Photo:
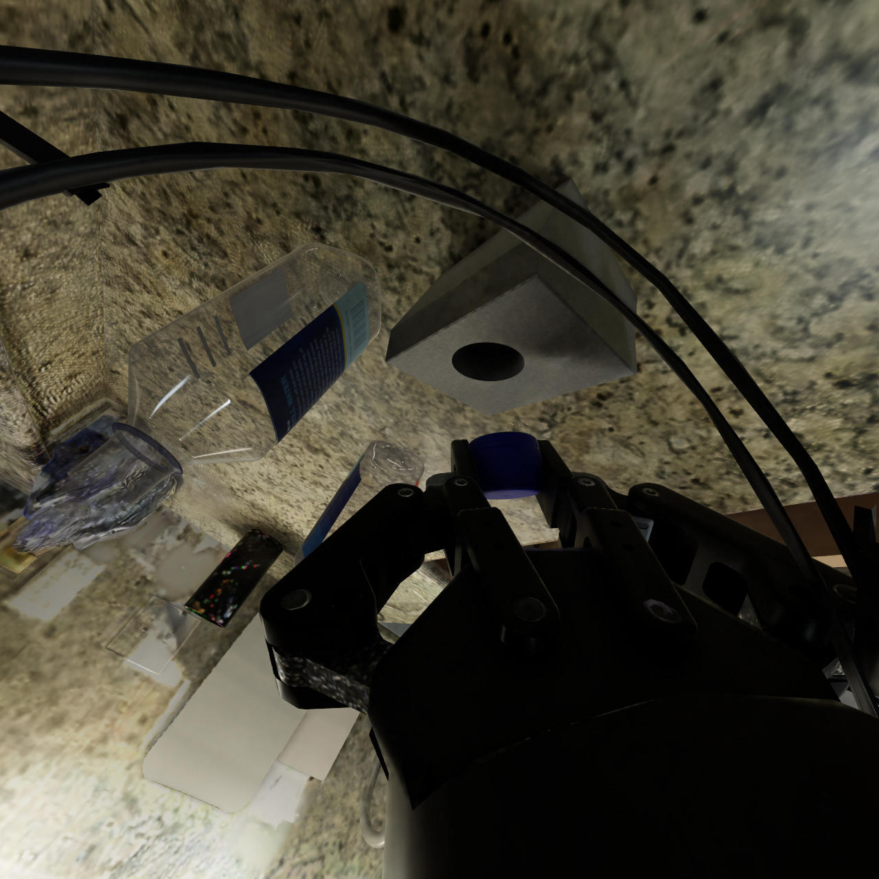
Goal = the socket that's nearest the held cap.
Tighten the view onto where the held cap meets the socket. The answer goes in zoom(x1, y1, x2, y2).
zoom(400, 290, 640, 530)
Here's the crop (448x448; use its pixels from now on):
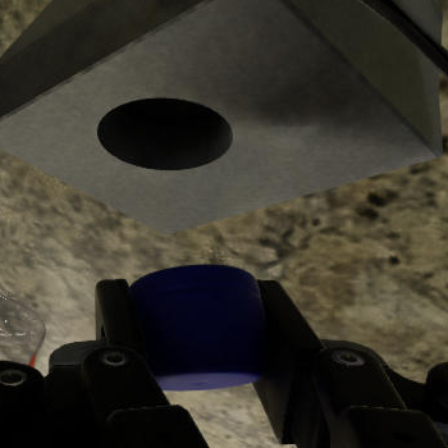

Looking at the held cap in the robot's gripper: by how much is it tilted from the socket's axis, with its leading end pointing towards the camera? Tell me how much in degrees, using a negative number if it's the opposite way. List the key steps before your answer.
If it were straight, the held cap would be seen about 70° from end-on
It's seen about 73° from end-on
Its back end leans 73 - 70 = 3° away from the camera, so its leading end points towards the camera
=> 3

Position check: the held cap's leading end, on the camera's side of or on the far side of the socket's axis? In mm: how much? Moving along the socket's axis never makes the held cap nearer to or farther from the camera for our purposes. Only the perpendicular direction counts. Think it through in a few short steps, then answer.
Leading end at [190, 282], socket at [164, 137]
Gap along the axis ≈ 33.0 mm
Pushed straight in, it lands at [198, 158]
Its miss has a component of 19.5 px away from the camera
Scale that way ≈ 2.14 px/mm
Offset = 19.5 / 2.14 = 9.1 mm
=> 9.1 mm to the far side

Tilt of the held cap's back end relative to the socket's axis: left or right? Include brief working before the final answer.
Leading end at [190, 282]
20 mm back along its center line: [198, 367]
If it were straight, that would be at [185, 366]
The difference has a component of 13.8 px right
At about 4.54 px/mm, that's 13.8 / 4.54 = 3.0 mm
Its back end leans asin(3.0 / 20) = 9° that way, so its leading end points left
=> Right
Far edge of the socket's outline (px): [163, 170]
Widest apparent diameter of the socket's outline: 136 px
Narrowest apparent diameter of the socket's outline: 72 px
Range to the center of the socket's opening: 16.9 cm
